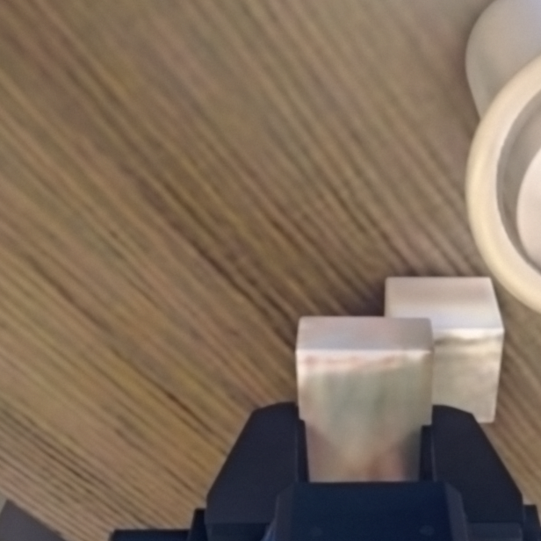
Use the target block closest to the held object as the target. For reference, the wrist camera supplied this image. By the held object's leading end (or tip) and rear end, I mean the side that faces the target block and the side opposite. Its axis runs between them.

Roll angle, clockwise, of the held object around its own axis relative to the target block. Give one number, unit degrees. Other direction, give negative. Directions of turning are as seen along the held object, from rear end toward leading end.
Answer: 0
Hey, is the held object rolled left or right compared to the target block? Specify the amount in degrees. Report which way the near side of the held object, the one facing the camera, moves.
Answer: 0°
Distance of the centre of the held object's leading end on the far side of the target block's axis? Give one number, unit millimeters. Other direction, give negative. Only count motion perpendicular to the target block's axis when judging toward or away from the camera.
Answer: 0.5
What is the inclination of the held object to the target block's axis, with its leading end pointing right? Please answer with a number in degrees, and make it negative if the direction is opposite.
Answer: 0
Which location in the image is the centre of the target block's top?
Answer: (443, 378)
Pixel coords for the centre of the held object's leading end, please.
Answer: (365, 427)
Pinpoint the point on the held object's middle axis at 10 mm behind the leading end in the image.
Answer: (365, 452)
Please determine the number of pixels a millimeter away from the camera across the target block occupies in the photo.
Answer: 3.3
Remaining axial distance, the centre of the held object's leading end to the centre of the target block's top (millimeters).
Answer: 17.9 mm
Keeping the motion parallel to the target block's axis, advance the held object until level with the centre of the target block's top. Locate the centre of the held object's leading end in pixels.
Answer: (364, 386)
